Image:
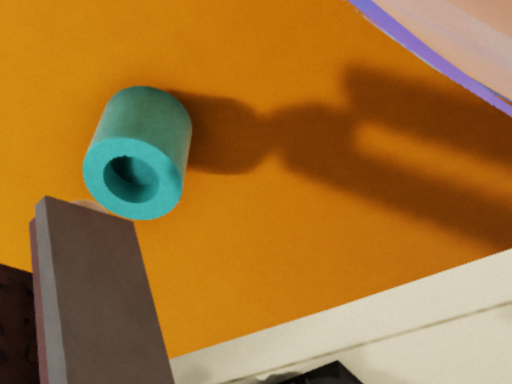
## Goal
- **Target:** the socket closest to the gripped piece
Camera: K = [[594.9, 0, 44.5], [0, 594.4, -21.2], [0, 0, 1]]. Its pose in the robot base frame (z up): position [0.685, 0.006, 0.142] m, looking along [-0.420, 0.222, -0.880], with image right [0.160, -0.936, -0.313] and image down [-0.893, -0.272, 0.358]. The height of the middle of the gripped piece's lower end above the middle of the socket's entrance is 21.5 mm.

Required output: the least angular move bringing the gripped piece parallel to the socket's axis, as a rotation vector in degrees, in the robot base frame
[1, -1, 0]
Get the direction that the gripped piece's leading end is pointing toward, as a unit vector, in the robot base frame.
[-0.01, -0.01, -1.00]
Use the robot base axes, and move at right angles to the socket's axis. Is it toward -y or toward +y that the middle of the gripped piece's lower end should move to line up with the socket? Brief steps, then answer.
Move to the right ≈ 6.5 mm, along [-0.02, -1.00, 0.00]
Move further from the camera ≈ 4.8 mm, along [-1.00, 0.02, 0.00]
y: 6.5 × -1.0 + 4.8 × 0.02 = -6.4 mm
=> -y
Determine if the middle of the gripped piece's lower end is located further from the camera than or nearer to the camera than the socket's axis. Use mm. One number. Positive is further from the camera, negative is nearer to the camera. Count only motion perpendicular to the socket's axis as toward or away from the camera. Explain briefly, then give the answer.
Leading end at x=88, y=218, socket at x=130, y=179
Gap along the axis ≈ 21.5 mm
Pushed straight in, it lands at x=110, y=155
Its miss has a component of 15.2 px nearer to the camera
Scale that way ≈ 3.2 px/mm
Offset = 15.2 / 3.2 = 4.7 mm
=> -4.7
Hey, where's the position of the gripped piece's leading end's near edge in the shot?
x=94, y=197
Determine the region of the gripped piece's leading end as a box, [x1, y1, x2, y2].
[61, 195, 115, 240]
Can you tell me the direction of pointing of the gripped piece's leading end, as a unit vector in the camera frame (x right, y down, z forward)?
[0.32, -0.35, 0.88]
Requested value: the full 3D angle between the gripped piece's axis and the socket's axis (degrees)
1°
